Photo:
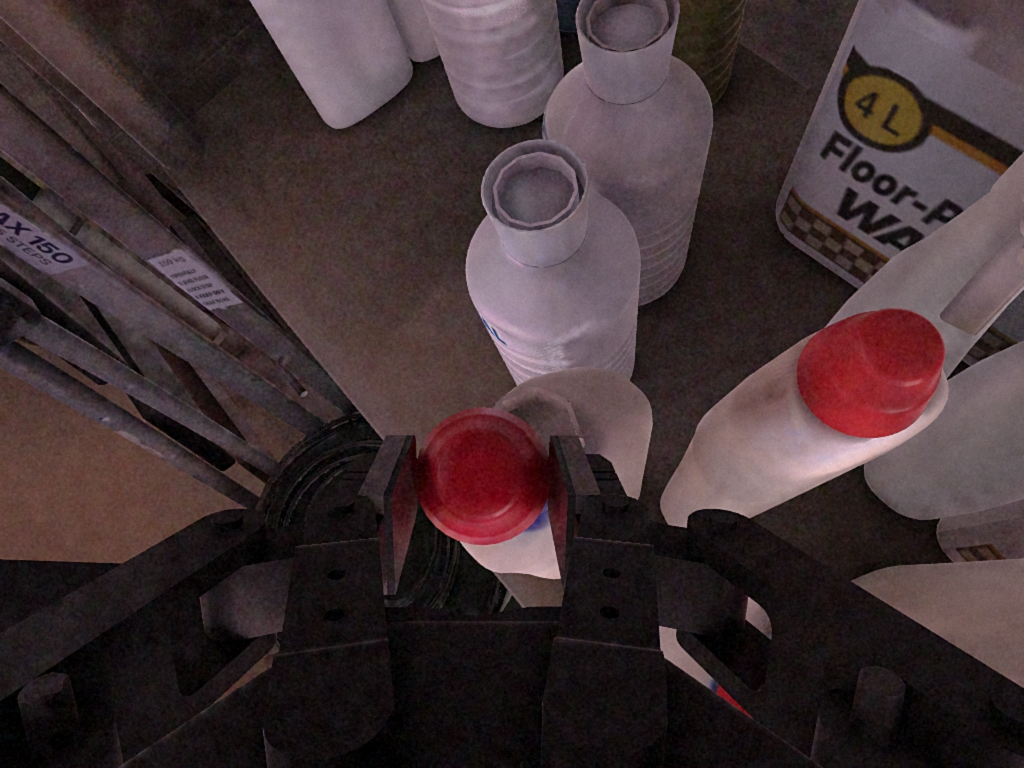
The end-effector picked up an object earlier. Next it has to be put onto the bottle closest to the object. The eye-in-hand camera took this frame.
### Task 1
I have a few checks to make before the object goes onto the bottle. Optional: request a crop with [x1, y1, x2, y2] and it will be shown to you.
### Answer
[330, 350, 650, 670]
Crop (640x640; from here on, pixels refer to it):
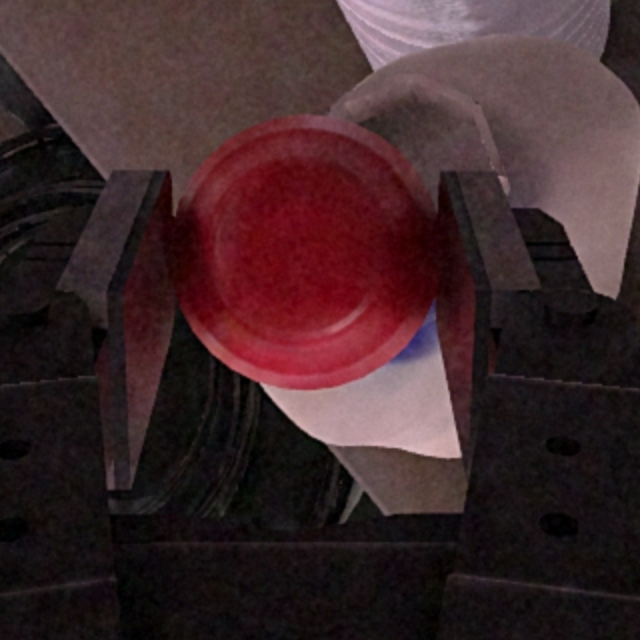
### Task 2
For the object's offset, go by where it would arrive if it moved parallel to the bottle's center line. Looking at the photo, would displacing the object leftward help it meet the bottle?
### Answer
No
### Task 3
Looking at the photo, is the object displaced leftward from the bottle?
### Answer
Yes
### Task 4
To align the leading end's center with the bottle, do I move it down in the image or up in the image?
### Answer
up
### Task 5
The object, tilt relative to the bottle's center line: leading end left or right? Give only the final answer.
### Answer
left
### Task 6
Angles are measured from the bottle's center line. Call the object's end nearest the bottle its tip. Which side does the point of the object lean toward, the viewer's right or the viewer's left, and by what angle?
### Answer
The viewer's left, 10°
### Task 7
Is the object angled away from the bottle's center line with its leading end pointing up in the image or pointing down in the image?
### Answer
up
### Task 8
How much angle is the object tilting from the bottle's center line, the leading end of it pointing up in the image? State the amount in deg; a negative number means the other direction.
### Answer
9
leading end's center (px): (306, 250)
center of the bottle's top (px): (401, 167)
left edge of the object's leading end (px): (170, 253)
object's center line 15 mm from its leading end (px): (302, 250)
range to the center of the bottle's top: 18.1 cm
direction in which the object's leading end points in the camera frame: [-0.01, 0.14, 0.99]
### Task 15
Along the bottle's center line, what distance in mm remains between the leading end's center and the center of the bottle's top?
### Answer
Hard to tell from nearly end-on: about 5 to 25 mm. A look from the side would settle it.
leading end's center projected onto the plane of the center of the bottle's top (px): (325, 265)
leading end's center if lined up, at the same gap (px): (387, 145)
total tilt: 13°
